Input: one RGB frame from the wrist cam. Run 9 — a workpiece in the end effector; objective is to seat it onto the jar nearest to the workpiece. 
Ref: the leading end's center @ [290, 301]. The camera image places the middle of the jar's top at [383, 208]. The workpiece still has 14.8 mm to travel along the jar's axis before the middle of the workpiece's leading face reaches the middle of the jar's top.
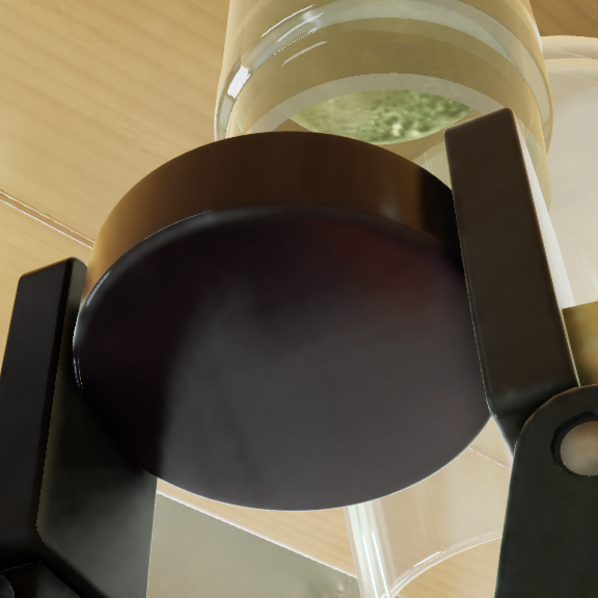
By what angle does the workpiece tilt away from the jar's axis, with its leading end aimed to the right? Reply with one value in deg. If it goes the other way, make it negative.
-1
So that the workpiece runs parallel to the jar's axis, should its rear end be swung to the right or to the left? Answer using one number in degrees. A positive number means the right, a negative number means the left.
-1
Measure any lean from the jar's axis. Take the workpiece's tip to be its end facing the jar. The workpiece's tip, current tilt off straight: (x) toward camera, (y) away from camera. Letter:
y
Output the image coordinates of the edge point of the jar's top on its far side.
[378, 317]
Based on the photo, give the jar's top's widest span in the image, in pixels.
333
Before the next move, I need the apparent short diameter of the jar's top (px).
243
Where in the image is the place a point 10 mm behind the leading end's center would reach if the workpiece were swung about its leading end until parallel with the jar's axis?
[287, 373]
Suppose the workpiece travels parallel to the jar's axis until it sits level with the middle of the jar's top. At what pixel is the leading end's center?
[295, 207]
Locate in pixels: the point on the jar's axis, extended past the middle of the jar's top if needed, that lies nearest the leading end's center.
[386, 303]
